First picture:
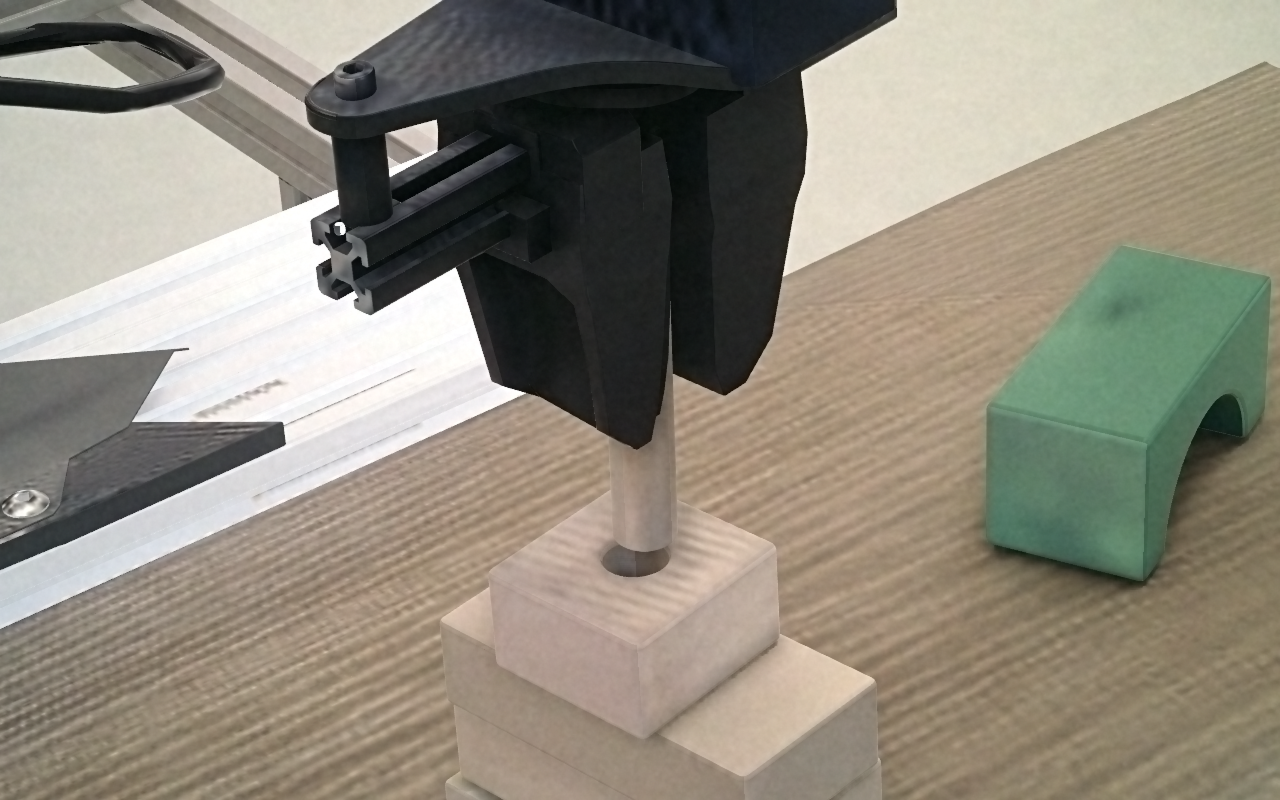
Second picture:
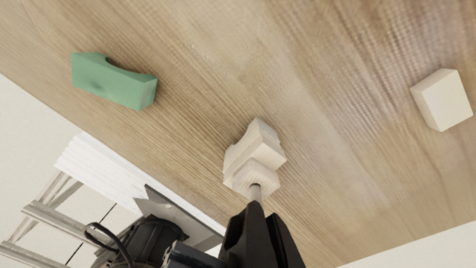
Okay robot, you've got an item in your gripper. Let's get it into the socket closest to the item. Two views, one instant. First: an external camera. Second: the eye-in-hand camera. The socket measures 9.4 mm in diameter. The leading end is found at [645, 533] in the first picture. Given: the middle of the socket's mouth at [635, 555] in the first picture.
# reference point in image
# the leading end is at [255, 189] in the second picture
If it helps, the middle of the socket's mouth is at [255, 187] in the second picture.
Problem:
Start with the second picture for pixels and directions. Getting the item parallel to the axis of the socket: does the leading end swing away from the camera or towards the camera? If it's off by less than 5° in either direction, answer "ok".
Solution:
ok

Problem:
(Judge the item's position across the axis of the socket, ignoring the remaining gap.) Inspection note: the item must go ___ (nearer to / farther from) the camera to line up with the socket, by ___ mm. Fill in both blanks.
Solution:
Farther from, 2 mm

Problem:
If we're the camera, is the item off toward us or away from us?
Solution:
toward us

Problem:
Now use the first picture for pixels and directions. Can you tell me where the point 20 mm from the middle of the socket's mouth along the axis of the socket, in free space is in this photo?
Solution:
[628, 436]

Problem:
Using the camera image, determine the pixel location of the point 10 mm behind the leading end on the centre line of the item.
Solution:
[643, 475]

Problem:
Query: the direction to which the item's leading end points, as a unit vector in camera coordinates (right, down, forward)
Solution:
[0.03, 0.83, 0.55]

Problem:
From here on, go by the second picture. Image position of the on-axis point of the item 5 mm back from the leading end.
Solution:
[255, 193]

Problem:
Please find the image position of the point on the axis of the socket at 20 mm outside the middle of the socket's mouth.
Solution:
[256, 207]

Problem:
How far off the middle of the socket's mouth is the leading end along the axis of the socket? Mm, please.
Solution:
3 mm

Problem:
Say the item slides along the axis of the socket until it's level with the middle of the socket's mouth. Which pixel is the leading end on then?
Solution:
[254, 186]

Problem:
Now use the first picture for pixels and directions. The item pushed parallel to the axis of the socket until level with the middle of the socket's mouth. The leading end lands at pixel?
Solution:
[646, 553]

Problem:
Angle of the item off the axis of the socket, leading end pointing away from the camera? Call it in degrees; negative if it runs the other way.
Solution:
1

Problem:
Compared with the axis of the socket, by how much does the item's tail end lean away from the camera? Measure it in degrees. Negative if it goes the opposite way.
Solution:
-1
